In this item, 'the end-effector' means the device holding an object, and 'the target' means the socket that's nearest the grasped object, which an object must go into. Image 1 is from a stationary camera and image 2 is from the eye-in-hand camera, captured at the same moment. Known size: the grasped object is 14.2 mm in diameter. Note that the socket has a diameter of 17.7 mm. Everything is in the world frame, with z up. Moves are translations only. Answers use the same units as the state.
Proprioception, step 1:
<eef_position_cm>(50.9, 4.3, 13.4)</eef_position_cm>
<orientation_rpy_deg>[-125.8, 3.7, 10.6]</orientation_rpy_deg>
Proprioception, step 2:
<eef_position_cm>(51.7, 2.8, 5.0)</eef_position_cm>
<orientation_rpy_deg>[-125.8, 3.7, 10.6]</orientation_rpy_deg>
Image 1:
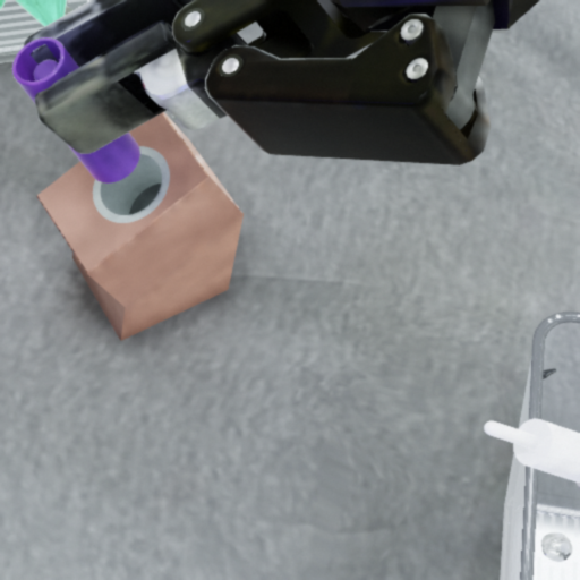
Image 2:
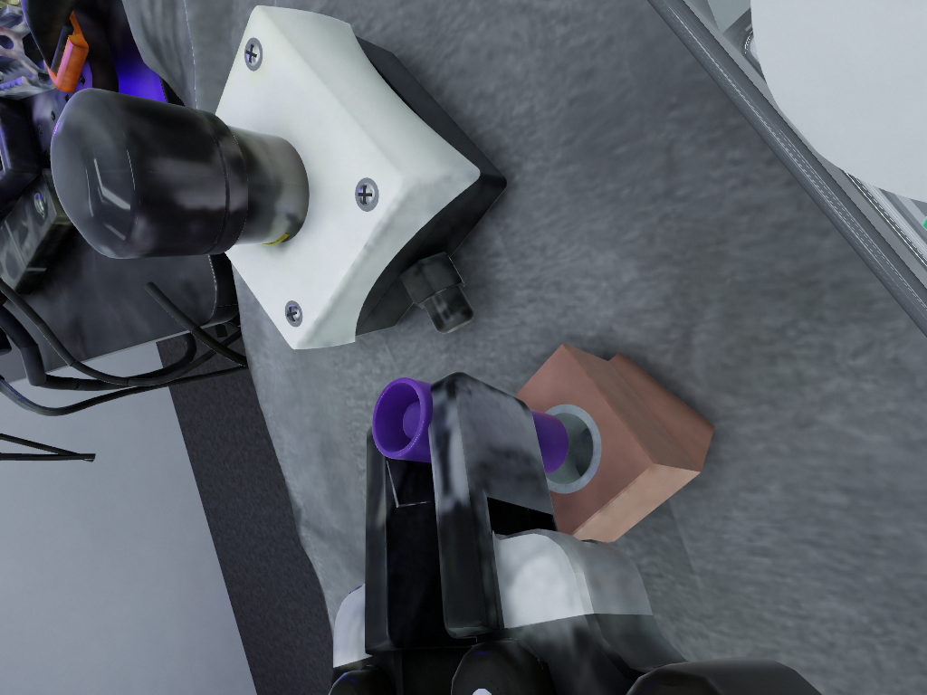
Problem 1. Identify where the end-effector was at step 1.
(50.9, 4.3, 13.4)
